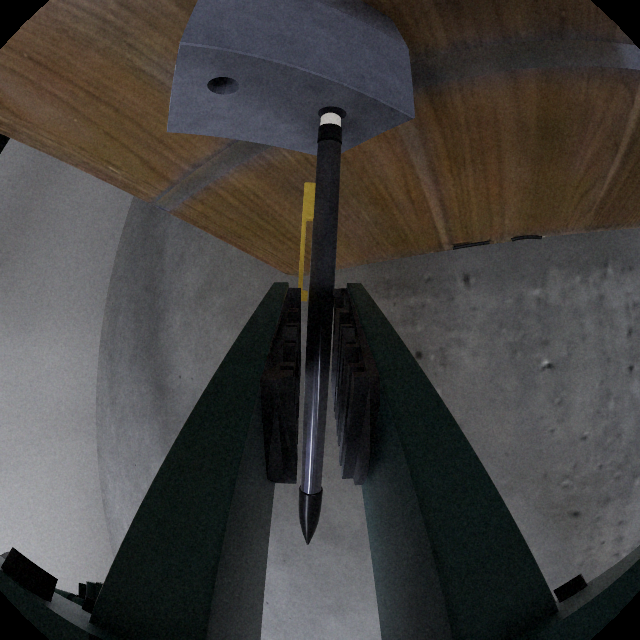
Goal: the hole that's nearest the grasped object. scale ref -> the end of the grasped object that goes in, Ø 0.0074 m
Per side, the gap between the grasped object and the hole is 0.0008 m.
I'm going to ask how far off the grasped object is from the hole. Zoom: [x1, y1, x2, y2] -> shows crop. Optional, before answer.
[290, 90, 390, 190]
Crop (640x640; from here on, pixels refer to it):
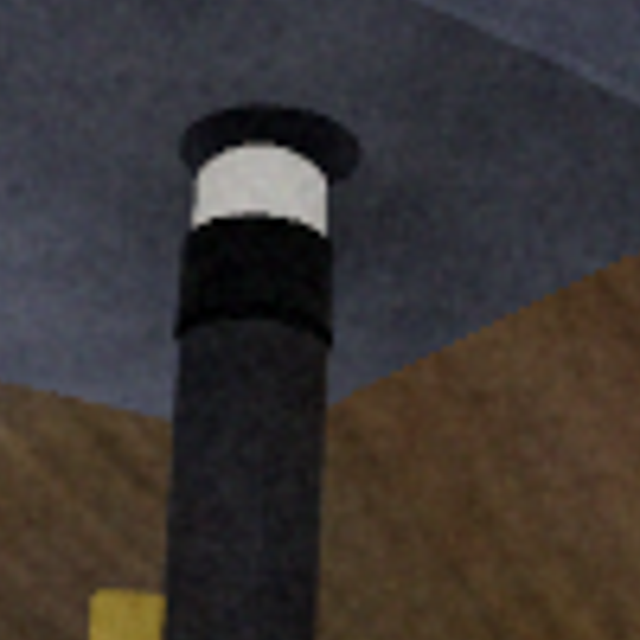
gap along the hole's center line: 2.2 mm
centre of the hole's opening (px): (269,151)
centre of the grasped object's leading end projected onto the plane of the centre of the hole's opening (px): (263,135)
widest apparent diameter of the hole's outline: 183 px
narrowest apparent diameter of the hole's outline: 89 px
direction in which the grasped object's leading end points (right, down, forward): [0.05, -0.99, -0.11]
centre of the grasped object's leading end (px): (262,171)
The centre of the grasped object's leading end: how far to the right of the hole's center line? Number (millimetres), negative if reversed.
-0.3
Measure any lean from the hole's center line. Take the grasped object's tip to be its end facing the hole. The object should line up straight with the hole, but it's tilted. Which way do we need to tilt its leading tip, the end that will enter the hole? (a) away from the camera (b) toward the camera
b
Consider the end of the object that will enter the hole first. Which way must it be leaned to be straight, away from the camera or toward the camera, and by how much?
Toward the camera, 2.6°
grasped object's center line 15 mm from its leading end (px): (248,428)
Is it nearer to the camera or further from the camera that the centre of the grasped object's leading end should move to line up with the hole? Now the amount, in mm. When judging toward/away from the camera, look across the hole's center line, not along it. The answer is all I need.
further, 1.6 mm
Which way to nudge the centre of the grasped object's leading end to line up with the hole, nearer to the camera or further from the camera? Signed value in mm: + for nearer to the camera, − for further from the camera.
-1.6
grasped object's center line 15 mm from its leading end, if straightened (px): (250,434)
